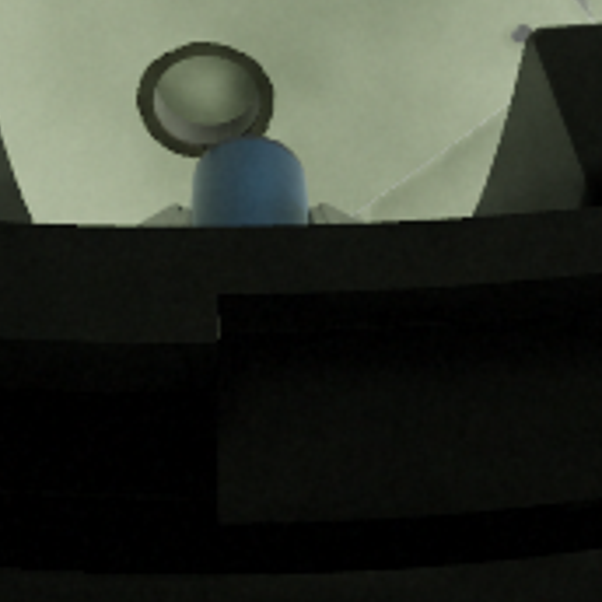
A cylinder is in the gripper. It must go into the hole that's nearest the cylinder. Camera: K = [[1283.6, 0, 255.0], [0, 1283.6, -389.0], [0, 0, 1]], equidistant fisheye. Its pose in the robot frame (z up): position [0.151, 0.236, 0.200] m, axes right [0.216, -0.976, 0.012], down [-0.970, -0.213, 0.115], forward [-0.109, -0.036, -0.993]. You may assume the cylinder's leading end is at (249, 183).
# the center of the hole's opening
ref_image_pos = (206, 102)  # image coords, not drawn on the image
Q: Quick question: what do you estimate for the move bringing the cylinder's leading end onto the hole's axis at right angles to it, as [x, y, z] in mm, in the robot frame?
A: [-1.0, 6.5, 0.0]
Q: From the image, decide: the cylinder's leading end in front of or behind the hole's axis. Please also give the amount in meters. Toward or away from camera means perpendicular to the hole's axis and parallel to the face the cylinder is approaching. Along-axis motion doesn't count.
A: Behind, 0.0002 m
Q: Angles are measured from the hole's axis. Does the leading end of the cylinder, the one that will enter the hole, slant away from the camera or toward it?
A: away
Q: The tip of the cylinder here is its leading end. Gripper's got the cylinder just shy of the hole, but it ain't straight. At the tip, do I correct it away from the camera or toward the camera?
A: Toward
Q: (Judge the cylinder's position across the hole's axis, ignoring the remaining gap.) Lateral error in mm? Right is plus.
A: 6.6 mm
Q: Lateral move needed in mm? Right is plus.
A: -6.6 mm
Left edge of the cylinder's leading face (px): (191, 182)
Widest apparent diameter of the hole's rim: 107 px
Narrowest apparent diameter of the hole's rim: 91 px
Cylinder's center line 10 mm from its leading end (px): (249, 215)
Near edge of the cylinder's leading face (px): (250, 133)
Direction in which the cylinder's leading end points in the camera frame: [-0.01, -0.02, 1.00]
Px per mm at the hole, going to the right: 6.3
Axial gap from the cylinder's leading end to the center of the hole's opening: 0.0243 m
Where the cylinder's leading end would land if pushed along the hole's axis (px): (247, 104)
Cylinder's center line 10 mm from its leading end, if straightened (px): (249, 221)
